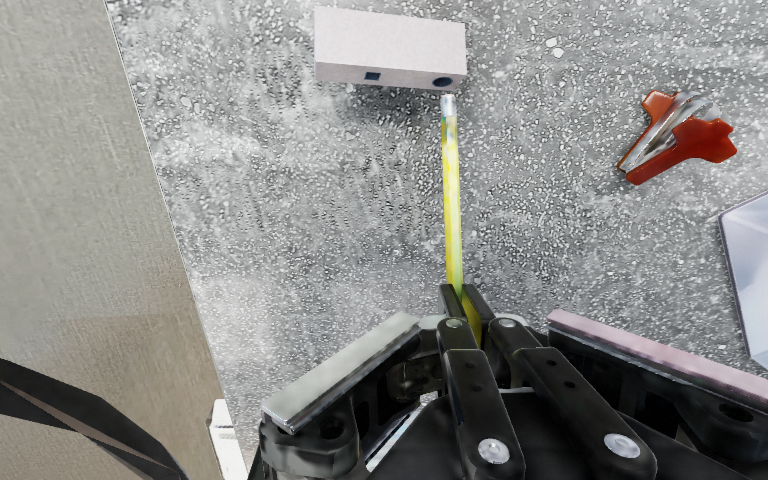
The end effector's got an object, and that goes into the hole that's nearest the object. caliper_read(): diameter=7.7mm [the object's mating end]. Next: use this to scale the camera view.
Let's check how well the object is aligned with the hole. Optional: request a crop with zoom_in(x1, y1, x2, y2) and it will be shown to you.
zoom_in(370, 60, 470, 160)
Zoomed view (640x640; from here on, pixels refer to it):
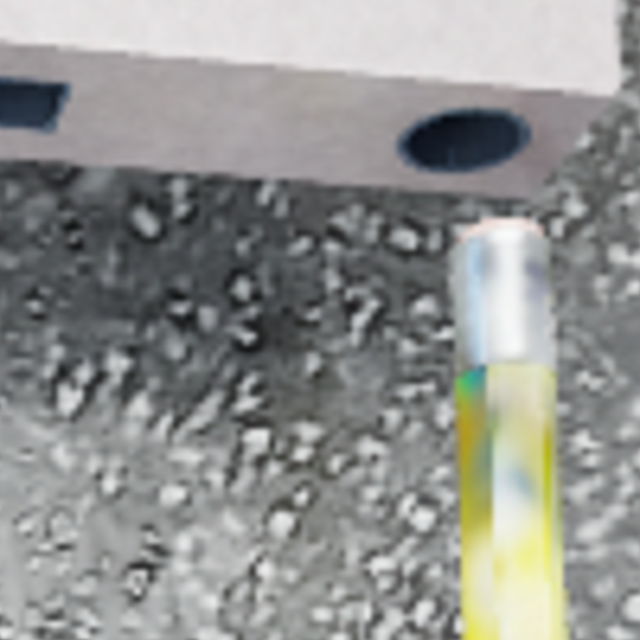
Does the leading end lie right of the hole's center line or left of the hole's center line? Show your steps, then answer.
Leading end at [495, 232], hole at [463, 141]
Gap along the axis ≈ 6.4 mm
Pushed straight in, it lands at [492, 150]
Its miss has a component of 28.3 px right
Scale that way ≈ 13.43 px/mm
Offset = 28.3 / 13.43 = 2.1 mm
Final answer: Right
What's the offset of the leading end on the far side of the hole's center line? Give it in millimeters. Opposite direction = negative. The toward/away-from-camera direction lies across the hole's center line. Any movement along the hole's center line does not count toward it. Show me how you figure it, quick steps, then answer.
Leading end at [495, 232], hole at [463, 141]
Gap along the axis ≈ 6.4 mm
Pushed straight in, it lands at [492, 150]
Its miss has a component of 12.6 px away from the camera
Scale that way ≈ 6.41 px/mm
Offset = 12.6 / 6.41 = 2.0 mm
Final answer: 2.0
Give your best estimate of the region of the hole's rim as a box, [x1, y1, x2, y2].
[405, 111, 521, 169]
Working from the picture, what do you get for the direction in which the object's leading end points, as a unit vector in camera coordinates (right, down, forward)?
[-0.02, -1.00, 0.05]
